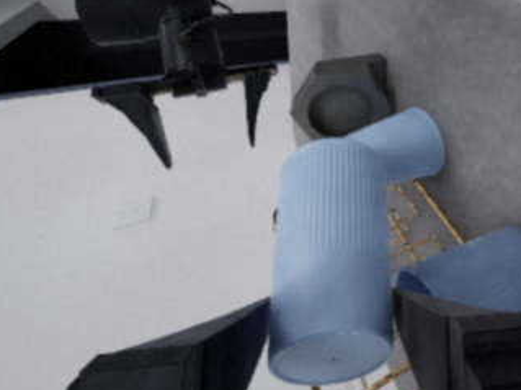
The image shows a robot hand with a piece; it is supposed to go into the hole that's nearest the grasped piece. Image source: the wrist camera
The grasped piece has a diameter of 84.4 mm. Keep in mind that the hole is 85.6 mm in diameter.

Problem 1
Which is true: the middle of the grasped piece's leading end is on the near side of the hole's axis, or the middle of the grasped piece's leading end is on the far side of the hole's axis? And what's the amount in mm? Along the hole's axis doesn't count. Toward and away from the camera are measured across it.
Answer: Hard to tell from this view: probably between 43 mm to the near side and 32 mm to the near side. A closer look or another angle would help.
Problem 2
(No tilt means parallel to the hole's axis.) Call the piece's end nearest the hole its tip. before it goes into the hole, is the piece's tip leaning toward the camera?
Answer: no
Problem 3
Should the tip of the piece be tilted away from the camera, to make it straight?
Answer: No
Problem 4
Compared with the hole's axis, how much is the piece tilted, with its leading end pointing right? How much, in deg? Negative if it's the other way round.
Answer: 0
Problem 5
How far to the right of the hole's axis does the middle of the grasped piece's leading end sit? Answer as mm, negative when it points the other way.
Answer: -7
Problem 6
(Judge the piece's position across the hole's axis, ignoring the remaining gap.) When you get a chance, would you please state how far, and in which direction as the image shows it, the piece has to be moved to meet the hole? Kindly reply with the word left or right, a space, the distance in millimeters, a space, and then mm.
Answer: right 7 mm
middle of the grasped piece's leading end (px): (334, 179)
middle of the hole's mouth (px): (341, 113)
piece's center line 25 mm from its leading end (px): (334, 206)
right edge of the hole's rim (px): (374, 113)
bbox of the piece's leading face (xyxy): [278, 136, 386, 215]
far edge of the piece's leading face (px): (334, 215)
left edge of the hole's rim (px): (307, 114)
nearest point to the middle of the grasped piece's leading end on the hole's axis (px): (342, 207)
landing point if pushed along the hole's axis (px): (335, 90)
